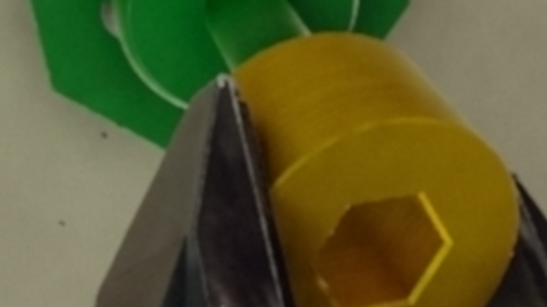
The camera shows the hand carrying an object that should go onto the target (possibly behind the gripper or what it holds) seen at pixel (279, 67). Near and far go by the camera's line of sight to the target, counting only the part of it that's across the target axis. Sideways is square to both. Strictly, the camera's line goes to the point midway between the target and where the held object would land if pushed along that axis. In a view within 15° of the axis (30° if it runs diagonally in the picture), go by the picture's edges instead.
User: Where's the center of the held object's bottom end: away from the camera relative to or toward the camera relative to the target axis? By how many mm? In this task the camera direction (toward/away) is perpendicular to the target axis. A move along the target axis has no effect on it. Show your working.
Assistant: Leading end at (312, 157), target at (279, 67)
Gap along the axis ≈ 16.5 mm
Pushed straight on, it lands at (270, 87)
Its miss has a component of 13.1 px away from the camera
Scale that way ≈ 8.68 px/mm
Offset = 13.1 / 8.68 = 1.5 mm
=> 1.5 mm away

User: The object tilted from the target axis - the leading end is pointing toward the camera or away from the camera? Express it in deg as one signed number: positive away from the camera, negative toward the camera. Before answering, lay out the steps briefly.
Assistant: If it were straight, the object would be seen about 30° from end-on
It's seen about 37° from end-on
Its back end leans 37 - 30 = 7° away from the camera, so its leading end points toward the camera
=> -7

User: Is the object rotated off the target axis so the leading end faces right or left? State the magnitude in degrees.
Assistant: 3° left
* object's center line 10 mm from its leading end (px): (351, 213)
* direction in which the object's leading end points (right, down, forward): [-0.37, -0.42, 0.83]
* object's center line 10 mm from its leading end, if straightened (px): (341, 207)
